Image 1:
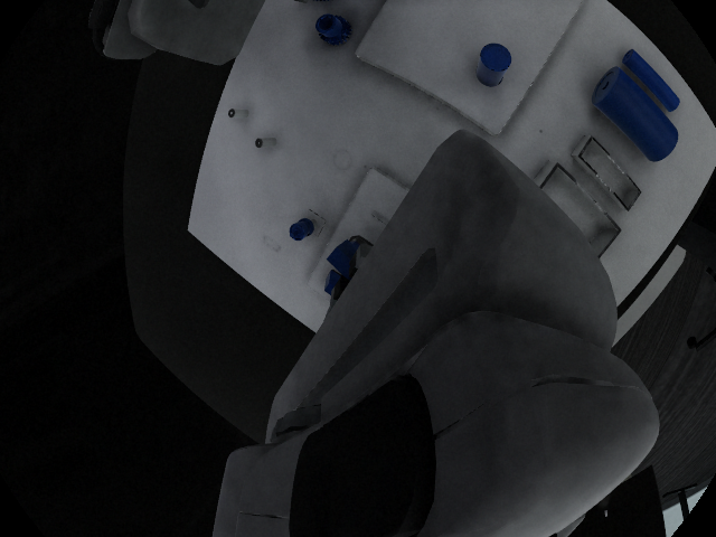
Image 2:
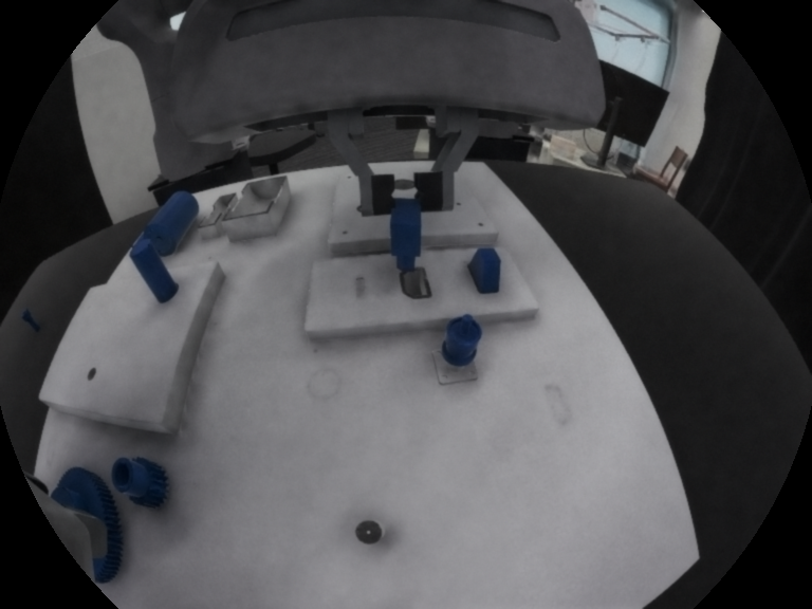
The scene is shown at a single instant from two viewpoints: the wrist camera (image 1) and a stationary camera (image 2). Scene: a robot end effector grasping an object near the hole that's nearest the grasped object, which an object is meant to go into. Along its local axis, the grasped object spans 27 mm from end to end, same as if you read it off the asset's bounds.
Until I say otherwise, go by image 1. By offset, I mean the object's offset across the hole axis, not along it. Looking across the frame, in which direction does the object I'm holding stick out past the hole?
To the right.

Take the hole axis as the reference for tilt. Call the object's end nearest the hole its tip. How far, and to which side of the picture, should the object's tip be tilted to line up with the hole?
2° to the left

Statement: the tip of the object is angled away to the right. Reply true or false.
true

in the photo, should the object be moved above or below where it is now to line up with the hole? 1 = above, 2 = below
2

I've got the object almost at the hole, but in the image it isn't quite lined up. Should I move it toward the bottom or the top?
bottom
